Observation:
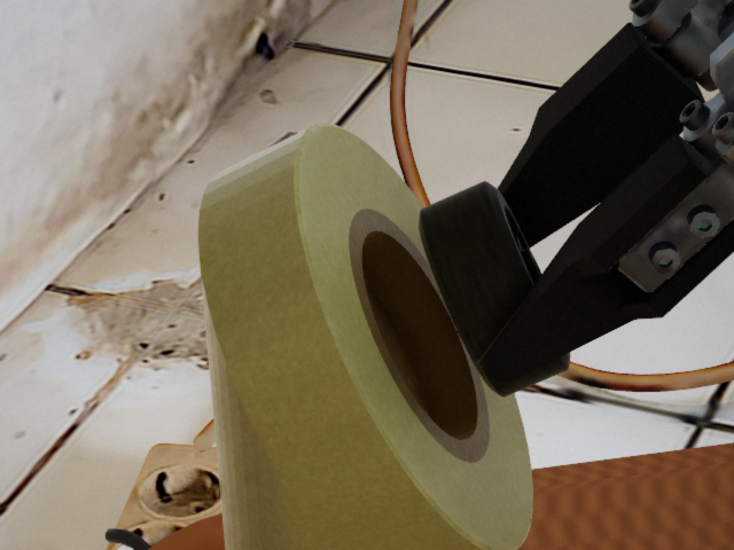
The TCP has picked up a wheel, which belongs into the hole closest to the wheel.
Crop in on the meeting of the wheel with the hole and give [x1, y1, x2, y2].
[284, 80, 734, 530]
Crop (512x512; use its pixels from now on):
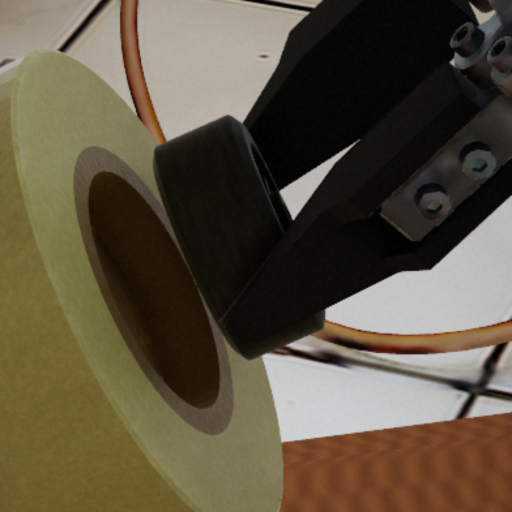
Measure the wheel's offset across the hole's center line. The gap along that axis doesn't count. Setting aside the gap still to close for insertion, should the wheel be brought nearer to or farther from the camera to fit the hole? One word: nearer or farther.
nearer
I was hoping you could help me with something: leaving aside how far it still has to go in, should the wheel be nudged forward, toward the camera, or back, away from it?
forward
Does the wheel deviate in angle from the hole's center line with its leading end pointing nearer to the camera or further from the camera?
nearer
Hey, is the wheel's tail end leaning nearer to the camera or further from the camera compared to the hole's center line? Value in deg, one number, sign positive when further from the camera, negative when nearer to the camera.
12
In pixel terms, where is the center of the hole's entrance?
x=155, y=289
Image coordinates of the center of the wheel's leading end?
x=189, y=259
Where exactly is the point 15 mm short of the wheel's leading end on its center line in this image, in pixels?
x=268, y=224
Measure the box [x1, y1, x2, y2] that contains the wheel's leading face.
[145, 161, 233, 358]
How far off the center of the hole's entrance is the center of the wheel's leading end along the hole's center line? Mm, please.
7 mm
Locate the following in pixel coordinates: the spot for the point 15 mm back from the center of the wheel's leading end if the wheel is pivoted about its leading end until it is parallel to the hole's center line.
x=264, y=224
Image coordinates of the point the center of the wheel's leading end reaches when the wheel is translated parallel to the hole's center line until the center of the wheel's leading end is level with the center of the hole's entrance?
x=154, y=275
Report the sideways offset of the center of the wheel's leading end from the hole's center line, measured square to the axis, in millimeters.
4 mm
